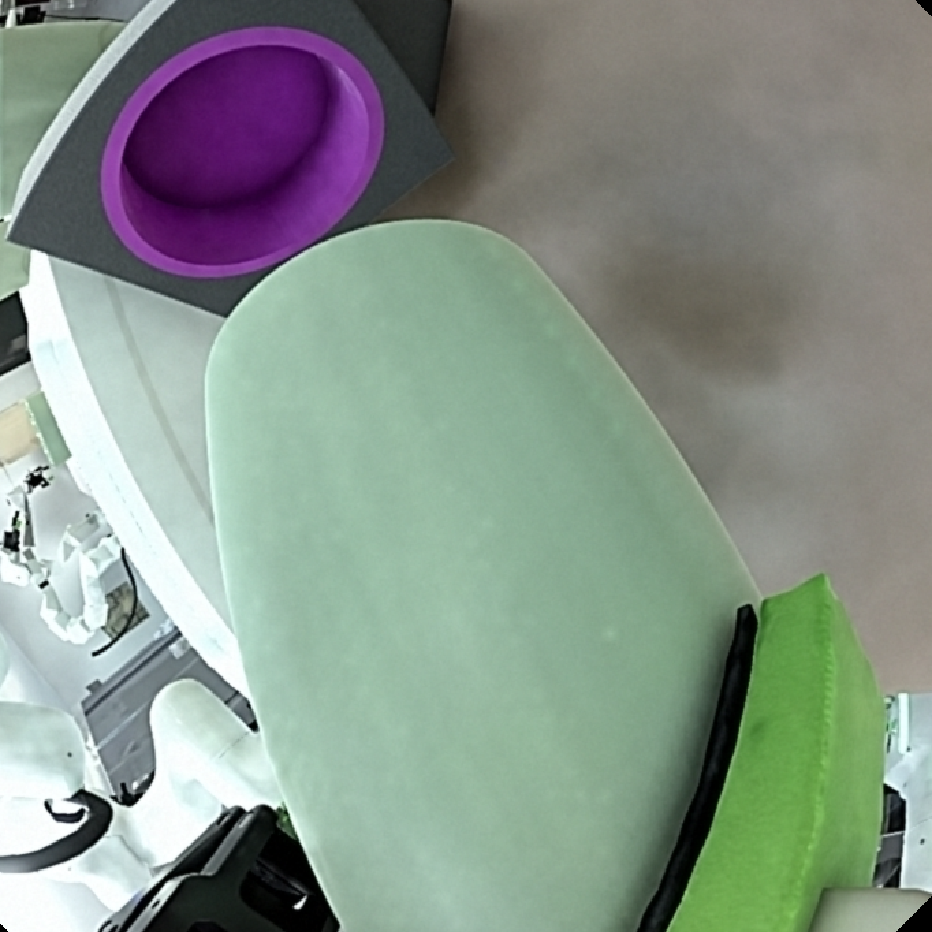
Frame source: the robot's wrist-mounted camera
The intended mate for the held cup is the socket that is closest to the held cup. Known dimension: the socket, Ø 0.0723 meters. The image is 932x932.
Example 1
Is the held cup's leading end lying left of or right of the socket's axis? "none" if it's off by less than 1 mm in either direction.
Right
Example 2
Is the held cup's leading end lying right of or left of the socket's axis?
Right
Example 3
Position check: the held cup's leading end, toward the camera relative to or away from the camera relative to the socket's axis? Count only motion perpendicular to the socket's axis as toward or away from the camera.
Away
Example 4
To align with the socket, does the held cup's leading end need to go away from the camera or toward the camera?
Toward
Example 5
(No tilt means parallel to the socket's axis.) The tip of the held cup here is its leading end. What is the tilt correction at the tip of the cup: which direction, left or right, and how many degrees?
Left, 7.2°
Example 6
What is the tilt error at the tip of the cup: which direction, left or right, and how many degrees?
Right, 7.2°
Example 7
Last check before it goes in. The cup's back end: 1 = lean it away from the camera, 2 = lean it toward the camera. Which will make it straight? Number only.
1
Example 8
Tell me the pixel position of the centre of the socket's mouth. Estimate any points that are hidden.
(249, 166)
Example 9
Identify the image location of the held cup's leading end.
(382, 360)
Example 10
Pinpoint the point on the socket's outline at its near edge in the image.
(193, 65)
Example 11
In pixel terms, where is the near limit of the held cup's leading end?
(322, 235)
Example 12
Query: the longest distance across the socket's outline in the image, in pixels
263
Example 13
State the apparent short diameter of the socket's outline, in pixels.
203
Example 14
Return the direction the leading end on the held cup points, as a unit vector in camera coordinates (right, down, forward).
[-0.38, -0.86, 0.34]
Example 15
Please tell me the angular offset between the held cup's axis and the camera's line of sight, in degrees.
55.4
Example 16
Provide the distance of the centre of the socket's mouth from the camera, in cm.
13.6 cm
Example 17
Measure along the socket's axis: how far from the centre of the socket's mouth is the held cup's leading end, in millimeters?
74.7 mm
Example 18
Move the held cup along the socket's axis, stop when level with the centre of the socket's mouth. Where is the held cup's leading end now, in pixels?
(270, 167)
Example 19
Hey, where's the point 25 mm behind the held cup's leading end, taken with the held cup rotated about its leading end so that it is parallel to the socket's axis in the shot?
(448, 472)
